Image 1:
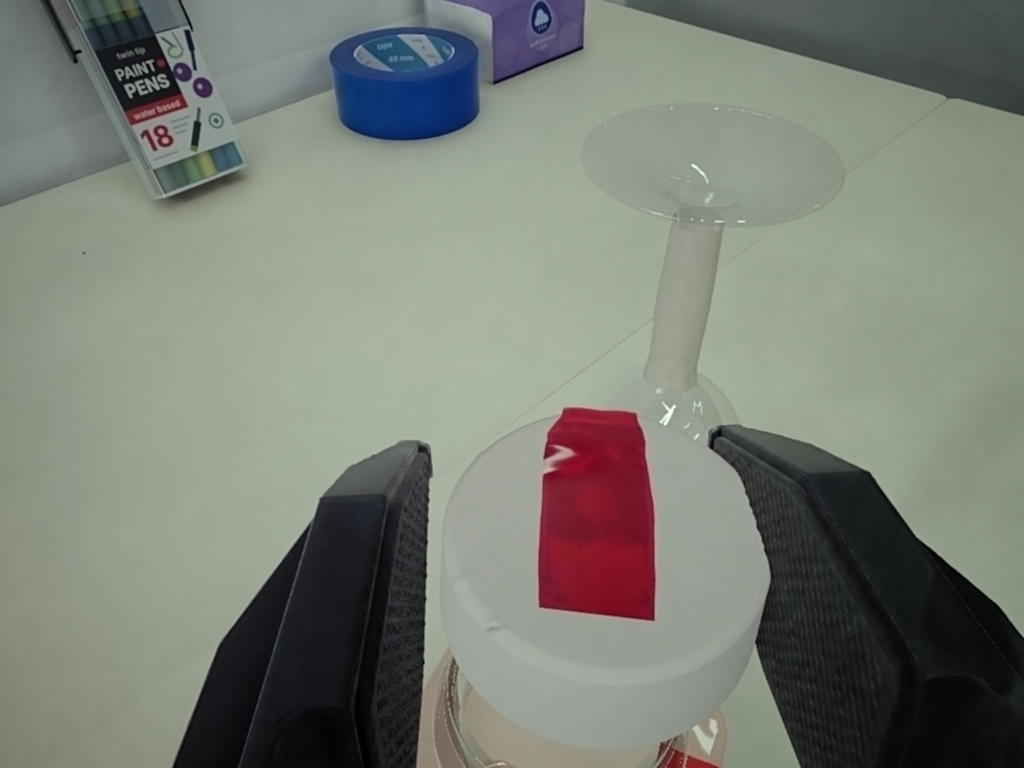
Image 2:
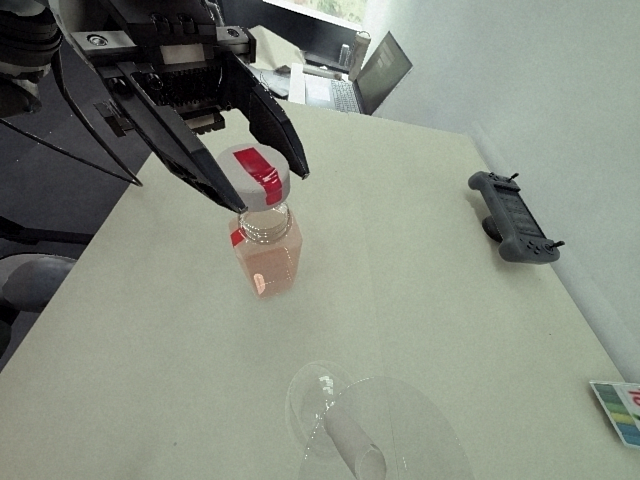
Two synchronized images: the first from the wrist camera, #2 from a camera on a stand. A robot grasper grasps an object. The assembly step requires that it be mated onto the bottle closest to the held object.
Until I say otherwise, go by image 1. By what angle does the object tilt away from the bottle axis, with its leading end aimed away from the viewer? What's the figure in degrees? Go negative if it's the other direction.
+1

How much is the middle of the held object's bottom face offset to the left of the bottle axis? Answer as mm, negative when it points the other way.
-3.3

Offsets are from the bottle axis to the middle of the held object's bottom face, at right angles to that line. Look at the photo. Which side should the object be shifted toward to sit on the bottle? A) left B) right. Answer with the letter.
A

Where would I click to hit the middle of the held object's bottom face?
[596, 590]

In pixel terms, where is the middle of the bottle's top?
[563, 675]

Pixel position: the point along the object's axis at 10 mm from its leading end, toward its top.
[602, 545]

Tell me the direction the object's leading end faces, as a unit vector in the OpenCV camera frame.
[0.01, 0.72, 0.69]

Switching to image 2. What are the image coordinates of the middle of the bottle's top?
[264, 209]

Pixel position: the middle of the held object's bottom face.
[256, 185]

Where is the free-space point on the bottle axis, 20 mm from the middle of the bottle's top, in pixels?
[262, 188]

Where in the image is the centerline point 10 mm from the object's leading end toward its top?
[254, 171]

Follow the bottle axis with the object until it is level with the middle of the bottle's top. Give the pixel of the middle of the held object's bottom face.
[259, 210]

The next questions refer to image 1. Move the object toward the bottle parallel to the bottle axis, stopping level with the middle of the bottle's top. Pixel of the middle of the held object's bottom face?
[585, 679]
